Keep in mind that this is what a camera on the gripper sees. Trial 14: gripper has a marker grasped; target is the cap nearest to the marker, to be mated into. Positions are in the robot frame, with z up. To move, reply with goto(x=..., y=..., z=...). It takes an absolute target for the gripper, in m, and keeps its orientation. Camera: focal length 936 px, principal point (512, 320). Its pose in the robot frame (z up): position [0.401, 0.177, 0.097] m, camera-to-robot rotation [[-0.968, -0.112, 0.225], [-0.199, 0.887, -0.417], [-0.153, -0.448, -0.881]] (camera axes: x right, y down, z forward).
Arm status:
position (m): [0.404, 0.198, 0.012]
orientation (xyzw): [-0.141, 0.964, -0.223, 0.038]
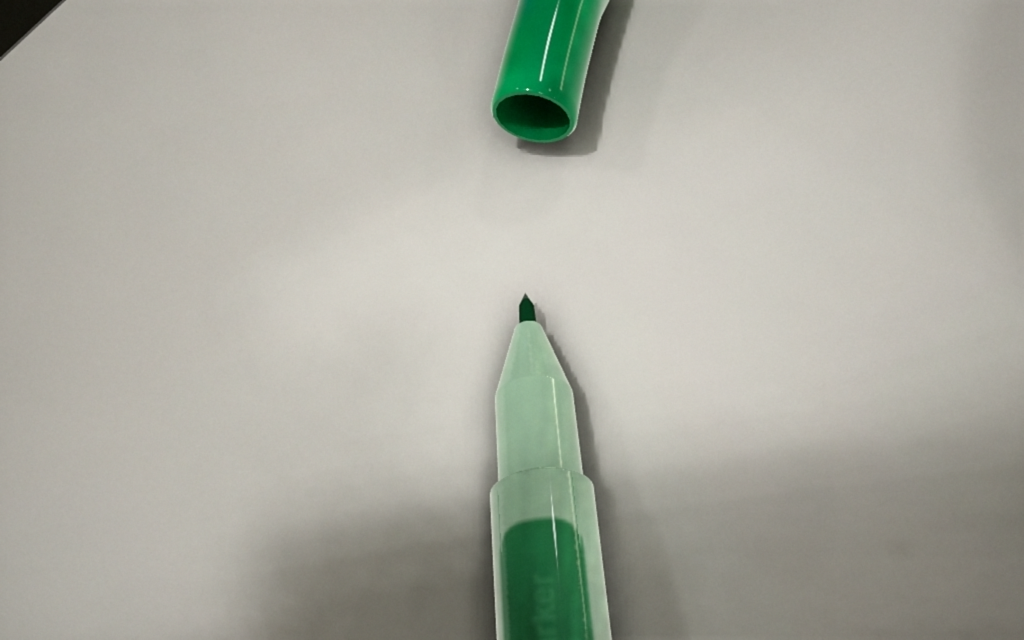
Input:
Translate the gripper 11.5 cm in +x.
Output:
goto(x=0.519, y=0.198, z=0.012)
